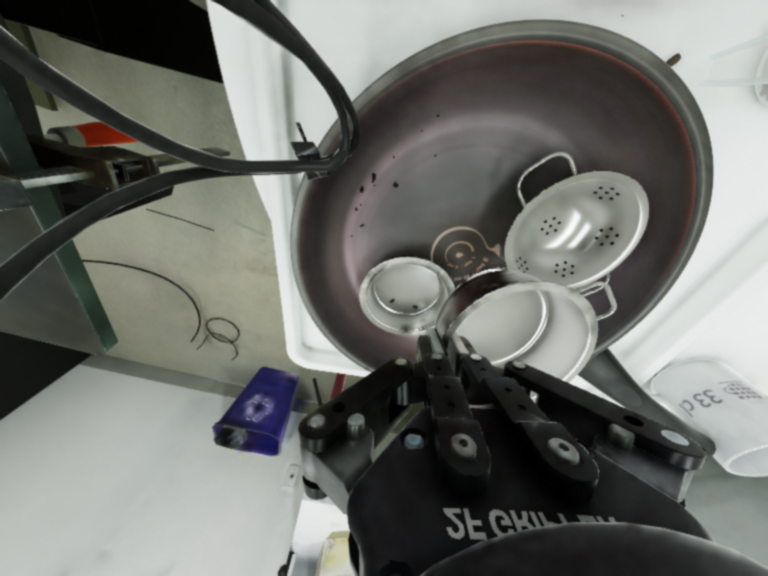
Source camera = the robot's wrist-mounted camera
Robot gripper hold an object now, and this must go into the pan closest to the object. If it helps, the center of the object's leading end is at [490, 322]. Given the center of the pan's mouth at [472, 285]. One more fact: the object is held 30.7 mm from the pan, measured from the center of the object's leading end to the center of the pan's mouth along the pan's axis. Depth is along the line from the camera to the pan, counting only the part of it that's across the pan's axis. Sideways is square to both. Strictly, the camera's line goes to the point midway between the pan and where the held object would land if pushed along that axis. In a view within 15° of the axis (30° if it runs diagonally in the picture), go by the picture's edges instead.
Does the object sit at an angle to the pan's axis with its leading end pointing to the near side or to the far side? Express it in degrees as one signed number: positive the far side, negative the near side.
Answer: +5
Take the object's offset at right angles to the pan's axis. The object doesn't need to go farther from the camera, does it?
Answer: No, it doesn't.
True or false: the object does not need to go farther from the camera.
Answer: True
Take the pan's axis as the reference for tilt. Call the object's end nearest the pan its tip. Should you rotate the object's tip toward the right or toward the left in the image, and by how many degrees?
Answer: Toward the right, 10°
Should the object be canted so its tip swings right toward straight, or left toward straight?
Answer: Right
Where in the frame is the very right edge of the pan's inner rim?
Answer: [701, 197]
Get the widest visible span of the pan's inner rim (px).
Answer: 419
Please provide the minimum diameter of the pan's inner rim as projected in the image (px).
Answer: 332
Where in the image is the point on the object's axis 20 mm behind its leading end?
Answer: [503, 338]
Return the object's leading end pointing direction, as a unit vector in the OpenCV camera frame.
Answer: [-0.03, -0.42, 0.91]
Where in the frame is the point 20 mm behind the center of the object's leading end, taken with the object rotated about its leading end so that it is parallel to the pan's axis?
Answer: [499, 341]
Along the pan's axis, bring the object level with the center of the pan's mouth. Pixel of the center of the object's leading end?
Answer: [480, 299]
